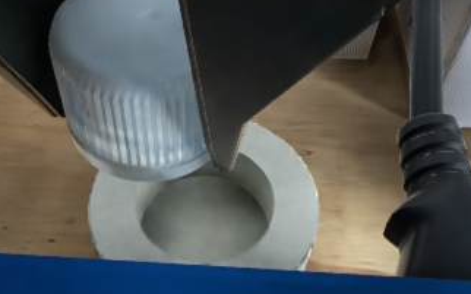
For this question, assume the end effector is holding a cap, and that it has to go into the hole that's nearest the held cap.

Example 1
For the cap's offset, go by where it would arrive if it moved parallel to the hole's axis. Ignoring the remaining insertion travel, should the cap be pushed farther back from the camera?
No.
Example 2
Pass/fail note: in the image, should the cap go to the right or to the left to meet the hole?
To the right
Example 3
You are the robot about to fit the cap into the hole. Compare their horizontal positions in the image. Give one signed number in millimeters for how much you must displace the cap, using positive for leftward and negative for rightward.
-10.9 mm
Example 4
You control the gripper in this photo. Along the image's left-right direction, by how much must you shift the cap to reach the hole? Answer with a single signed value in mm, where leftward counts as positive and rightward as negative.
-10.9 mm
